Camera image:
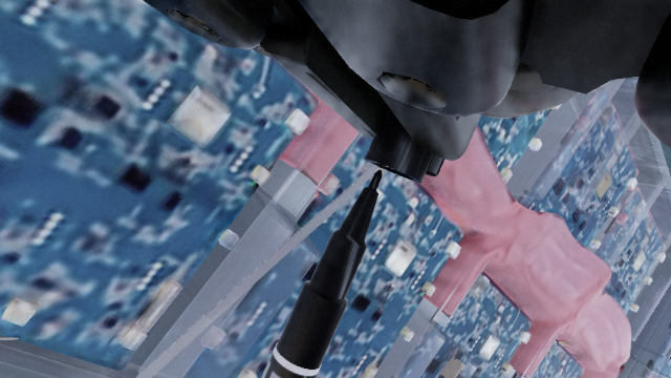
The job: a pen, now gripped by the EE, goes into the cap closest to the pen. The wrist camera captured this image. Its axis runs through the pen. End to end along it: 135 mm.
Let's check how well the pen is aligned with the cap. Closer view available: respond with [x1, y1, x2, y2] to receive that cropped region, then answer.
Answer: [310, 120, 490, 300]
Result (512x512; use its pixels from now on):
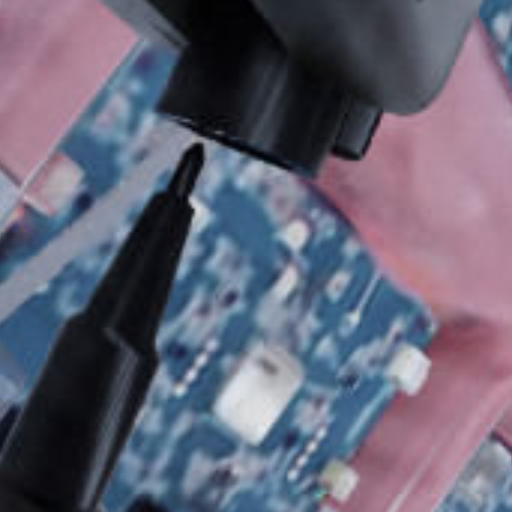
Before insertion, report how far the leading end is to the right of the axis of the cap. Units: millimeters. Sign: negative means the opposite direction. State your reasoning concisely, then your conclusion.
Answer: Leading end at (200, 142), cap at (235, 143)
Gap along the axis ≈ 0.2 mm
Pushed straight in, it lands at (201, 140)
Its miss has a component of 32.2 px to the left
Scale that way ≈ 15.32 px/mm
Offset = 32.2 / 15.32 = 2.1 mm
Final answer: -2.1
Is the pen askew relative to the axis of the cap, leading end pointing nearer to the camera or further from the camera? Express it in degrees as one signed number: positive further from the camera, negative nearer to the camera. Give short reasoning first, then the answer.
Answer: Leading end at (200, 142)
20 mm back along its center line: (83, 404)
If it were straight, that would be at (85, 404)
The difference has a component of 0.4 px nearer to the camera
At about 2.64 px/mm, that's 0.4 / 2.64 = 0.2 mm
Its back end leans asin(0.2 / 20) = 1° that way, so its leading end points further from the camera
Final answer: 1
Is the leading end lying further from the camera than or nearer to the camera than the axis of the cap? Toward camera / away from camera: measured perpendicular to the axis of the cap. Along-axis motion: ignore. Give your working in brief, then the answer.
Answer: Leading end at (200, 142), cap at (235, 143)
Gap along the axis ≈ 0.2 mm
Pushed straight in, it lands at (201, 140)
Its miss has a component of 10.1 px further from the camera
Scale that way ≈ 1.23 px/mm
Offset = 10.1 / 1.23 = 8.2 mm
Final answer: Further
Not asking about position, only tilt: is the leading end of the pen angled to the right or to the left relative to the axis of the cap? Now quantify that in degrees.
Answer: 0°
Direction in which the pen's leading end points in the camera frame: [0.41, -0.91, -0.01]
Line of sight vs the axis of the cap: 85°
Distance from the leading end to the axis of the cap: 8.5 mm
